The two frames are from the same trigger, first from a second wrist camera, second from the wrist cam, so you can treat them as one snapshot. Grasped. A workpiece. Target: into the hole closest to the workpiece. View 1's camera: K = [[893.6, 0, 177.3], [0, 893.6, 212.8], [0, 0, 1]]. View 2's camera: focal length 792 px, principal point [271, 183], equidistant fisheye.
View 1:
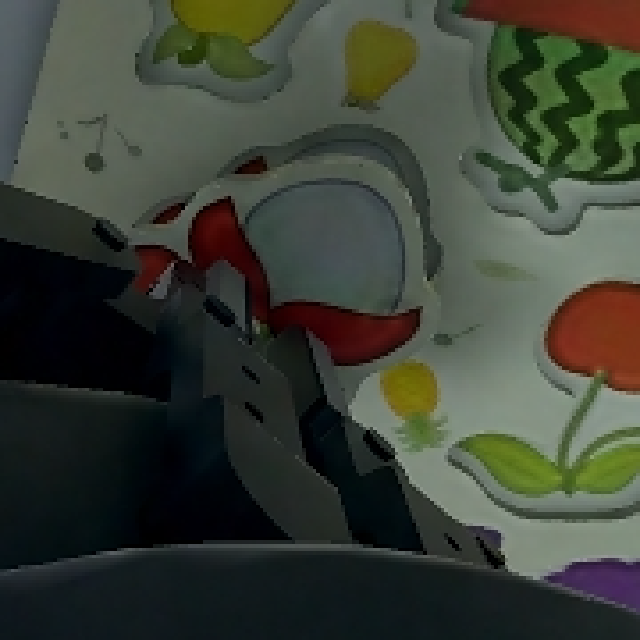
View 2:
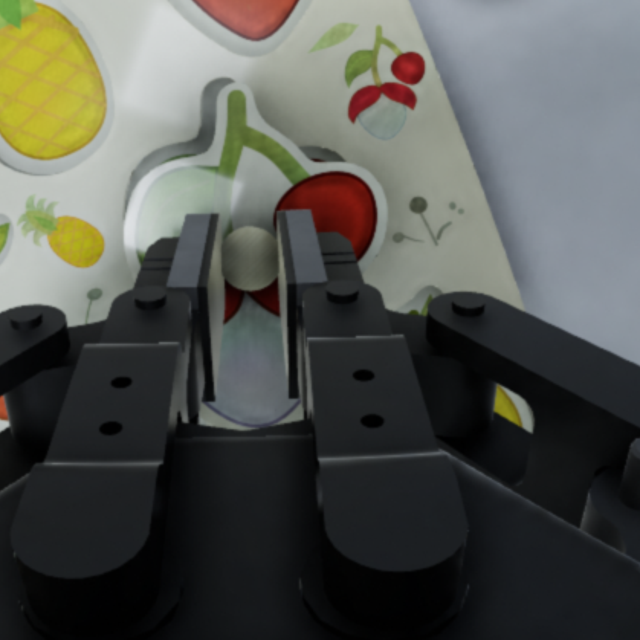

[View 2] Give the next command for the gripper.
Swing the workpiece's rear end 5° down in the image, pivoting on its leading end. Shift the workpiece 3.9 mm left and 0.8 mm up in the image. Then guide it straight in.
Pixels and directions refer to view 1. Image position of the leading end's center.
[257, 314]
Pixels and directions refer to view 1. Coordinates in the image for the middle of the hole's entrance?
[280, 274]
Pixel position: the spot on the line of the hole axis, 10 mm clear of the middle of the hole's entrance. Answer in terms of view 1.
[276, 294]
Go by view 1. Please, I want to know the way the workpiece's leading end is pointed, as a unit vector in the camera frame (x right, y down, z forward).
[0.24, -0.40, 0.88]
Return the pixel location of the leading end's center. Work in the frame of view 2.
[244, 266]
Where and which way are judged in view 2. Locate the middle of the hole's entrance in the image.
[231, 241]
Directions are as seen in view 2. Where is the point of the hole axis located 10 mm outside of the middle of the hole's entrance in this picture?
[229, 248]
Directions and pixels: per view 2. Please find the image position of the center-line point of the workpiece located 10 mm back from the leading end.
[243, 272]
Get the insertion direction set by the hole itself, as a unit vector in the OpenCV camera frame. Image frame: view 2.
[-0.01, -0.11, 0.99]
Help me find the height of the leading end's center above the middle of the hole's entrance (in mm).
26.3
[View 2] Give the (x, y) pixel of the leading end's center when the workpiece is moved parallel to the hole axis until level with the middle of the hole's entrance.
[246, 244]
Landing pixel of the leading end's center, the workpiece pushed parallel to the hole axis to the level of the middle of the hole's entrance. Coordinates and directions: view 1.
[270, 260]
